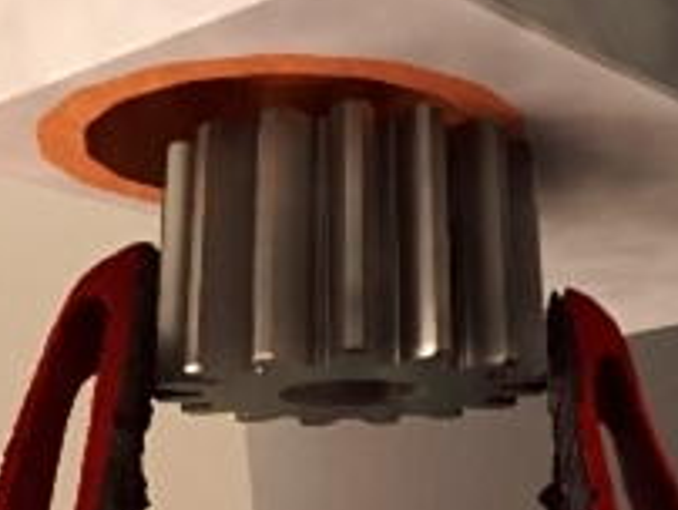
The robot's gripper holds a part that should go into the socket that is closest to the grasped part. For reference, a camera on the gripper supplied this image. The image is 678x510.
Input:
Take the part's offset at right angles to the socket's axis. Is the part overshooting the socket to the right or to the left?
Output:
right
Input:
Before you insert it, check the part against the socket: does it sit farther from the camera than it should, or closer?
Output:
Farther
